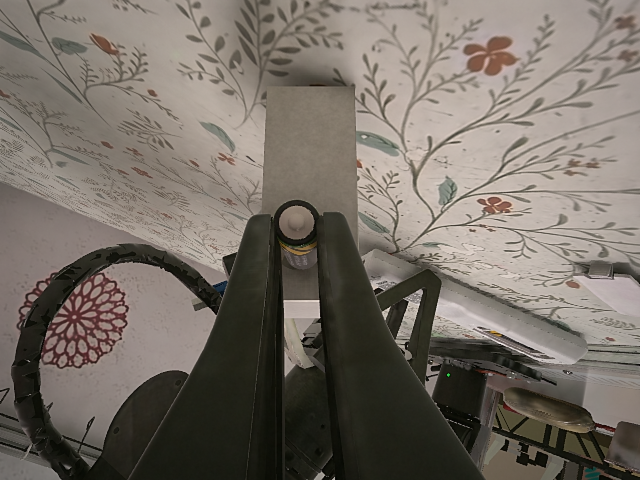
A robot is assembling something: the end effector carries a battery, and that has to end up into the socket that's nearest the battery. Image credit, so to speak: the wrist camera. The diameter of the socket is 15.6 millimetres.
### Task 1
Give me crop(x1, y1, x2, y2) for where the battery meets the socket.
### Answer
crop(230, 190, 350, 310)
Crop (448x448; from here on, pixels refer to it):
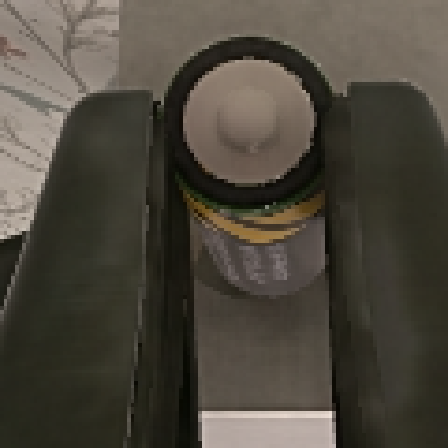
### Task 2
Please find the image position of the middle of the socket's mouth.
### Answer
(256, 208)
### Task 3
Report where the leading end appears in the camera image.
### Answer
(271, 235)
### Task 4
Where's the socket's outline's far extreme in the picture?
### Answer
(242, 122)
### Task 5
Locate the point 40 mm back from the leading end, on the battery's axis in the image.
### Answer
(250, 133)
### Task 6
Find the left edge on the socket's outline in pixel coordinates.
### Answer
(164, 223)
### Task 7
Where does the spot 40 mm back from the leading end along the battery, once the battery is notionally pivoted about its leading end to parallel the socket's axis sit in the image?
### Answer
(244, 55)
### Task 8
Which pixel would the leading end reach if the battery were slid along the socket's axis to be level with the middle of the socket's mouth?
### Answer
(271, 239)
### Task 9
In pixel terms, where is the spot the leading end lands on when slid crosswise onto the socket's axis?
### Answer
(256, 205)
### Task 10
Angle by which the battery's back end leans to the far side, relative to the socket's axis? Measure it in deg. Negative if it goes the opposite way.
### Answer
-7
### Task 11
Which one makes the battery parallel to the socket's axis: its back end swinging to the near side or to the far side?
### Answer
far side
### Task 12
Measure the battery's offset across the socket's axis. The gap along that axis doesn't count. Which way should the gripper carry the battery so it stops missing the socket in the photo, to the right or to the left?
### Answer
It should carry it to the left.
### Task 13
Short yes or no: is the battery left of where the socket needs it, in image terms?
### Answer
No
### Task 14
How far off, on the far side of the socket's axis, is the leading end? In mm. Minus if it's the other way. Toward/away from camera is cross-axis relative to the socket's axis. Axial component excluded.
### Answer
-2.8
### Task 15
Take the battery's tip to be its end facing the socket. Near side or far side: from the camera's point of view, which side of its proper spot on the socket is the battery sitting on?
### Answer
Near side
